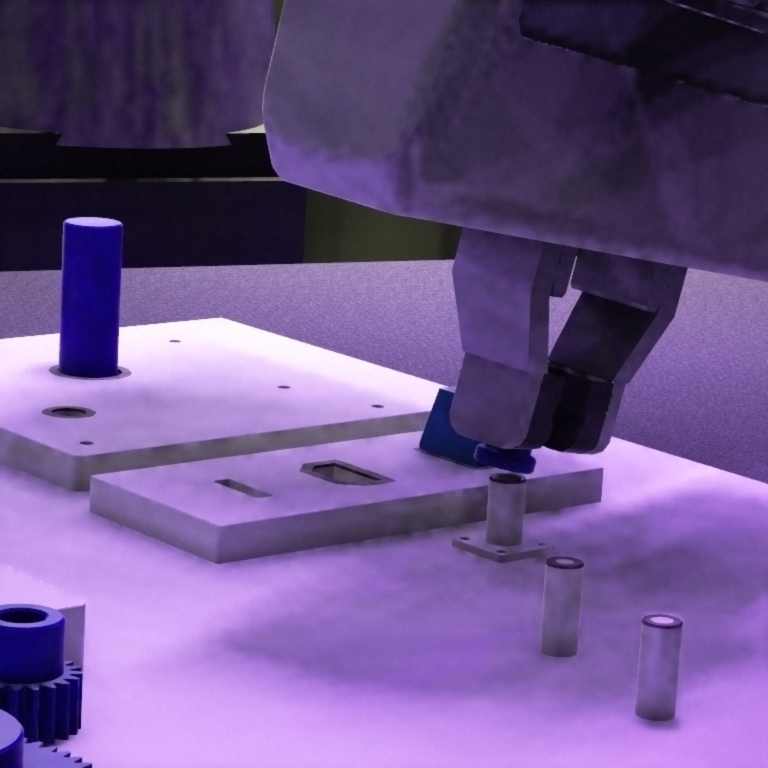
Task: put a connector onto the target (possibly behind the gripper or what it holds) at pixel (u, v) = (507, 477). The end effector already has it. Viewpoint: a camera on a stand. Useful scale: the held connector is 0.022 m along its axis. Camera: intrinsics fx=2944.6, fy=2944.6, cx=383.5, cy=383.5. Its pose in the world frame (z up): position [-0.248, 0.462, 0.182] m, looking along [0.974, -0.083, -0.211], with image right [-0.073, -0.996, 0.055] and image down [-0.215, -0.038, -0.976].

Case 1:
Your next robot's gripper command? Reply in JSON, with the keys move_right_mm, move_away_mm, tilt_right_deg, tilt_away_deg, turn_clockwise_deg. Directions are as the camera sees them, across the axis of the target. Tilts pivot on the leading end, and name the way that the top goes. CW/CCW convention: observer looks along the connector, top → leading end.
{"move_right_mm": 1.2, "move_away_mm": 1.7, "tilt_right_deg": -10, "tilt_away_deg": -7, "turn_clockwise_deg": 0}

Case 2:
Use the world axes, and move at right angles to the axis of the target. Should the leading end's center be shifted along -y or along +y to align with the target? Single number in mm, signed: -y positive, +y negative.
1.4

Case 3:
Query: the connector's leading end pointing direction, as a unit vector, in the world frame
[-0.09, 0.20, -0.98]

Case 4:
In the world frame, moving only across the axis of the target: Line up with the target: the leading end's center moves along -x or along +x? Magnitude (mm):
1.5 mm +x

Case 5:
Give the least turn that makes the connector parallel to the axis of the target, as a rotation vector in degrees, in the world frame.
[-11, -5, 0]
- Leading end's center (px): (503, 466)
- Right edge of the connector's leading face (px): (533, 473)
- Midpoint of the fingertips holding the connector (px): (525, 449)
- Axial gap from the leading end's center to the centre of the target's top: 2.9 mm
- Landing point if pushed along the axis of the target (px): (502, 478)
